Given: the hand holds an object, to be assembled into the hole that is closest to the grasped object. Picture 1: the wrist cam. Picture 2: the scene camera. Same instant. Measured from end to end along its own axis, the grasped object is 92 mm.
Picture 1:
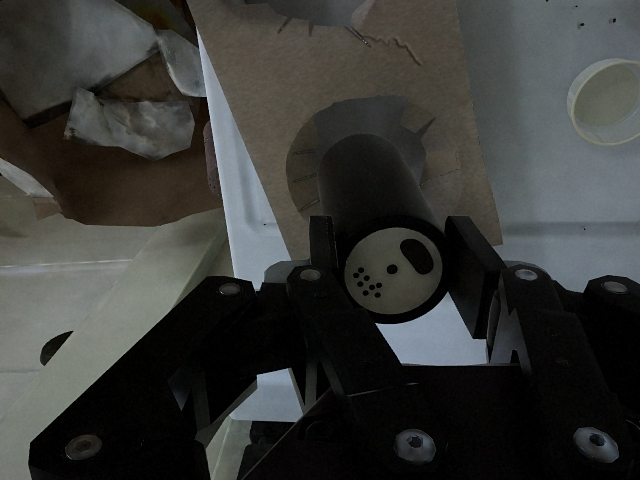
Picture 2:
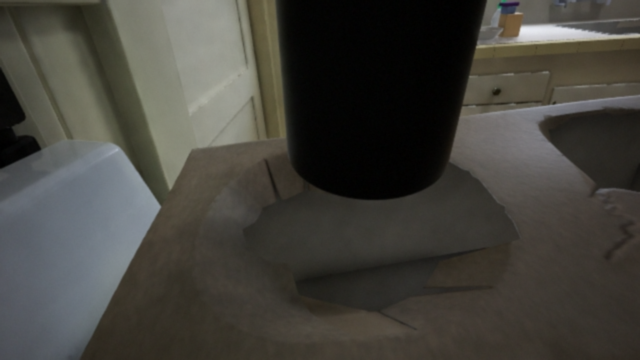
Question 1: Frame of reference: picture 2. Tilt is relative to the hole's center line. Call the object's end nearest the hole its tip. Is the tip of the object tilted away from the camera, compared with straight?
Yes

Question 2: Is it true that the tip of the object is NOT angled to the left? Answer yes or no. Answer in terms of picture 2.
no

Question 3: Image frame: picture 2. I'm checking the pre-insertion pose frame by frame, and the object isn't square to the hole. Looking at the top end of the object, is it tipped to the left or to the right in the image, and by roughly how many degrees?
To the right, about 4°

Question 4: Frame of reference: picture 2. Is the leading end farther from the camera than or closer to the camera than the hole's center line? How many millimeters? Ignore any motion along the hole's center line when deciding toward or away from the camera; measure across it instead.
farther, 5 mm

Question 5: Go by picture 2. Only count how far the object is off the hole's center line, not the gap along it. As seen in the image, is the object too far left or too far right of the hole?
Too far right

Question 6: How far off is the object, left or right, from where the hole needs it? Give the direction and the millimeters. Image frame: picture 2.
6 mm right
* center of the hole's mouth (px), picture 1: (373,177)
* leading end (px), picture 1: (361,176)
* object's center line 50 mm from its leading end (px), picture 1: (375,219)
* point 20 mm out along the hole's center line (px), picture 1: (372,194)
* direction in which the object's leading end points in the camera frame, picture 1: [-0.03, -0.42, 0.91]
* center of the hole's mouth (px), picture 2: (345,203)
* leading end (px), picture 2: (365,151)
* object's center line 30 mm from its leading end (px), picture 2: (374,27)
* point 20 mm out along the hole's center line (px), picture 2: (342,134)
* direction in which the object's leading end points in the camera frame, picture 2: [0.03, 0.79, 0.61]
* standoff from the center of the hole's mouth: 13 mm
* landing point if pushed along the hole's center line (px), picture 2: (366,194)
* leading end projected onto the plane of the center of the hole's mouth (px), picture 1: (363,166)
